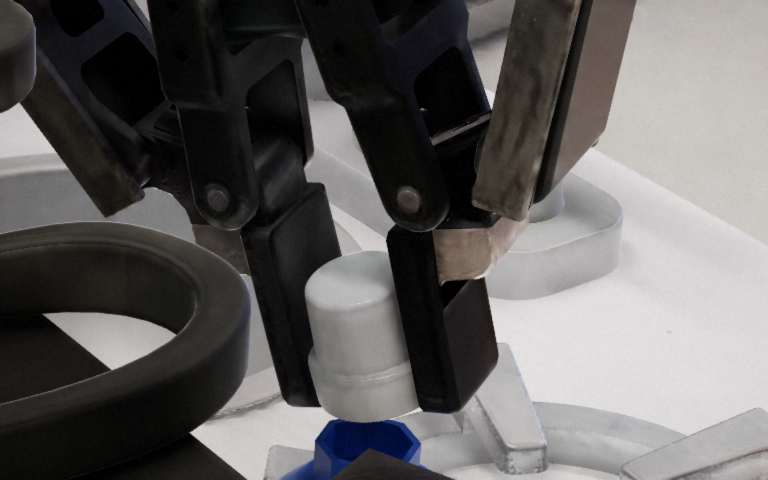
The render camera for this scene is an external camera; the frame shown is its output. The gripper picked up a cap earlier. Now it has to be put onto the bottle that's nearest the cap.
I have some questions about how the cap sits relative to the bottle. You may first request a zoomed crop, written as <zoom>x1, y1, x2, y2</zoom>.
<zoom>240, 190, 530, 480</zoom>
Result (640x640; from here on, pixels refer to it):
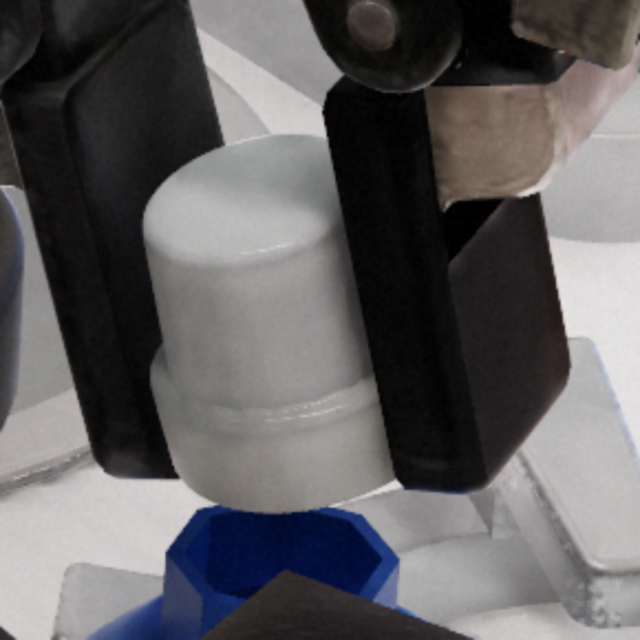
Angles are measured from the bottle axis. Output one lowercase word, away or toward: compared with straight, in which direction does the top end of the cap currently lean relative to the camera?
toward
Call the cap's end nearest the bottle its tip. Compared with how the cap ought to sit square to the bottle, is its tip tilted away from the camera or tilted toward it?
Away from the camera
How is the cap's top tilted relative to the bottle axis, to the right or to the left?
Left
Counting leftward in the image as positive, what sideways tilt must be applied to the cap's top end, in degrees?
-15.8°
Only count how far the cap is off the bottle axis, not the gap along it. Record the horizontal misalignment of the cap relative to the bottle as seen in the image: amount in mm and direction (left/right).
2.2 mm right
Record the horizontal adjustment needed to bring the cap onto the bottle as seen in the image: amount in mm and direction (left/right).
2.2 mm left
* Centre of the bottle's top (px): (282, 554)
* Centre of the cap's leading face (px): (317, 427)
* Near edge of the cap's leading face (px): (314, 513)
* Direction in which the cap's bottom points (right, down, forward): [0.22, 0.84, 0.50]
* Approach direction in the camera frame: [-0.06, 0.88, 0.46]
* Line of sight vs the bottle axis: 58.0 degrees
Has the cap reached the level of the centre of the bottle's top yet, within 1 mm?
No
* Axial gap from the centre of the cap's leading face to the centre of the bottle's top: 12.9 mm
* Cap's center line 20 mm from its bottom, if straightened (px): (332, 218)
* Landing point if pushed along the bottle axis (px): (308, 558)
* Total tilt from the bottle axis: 16.2 degrees
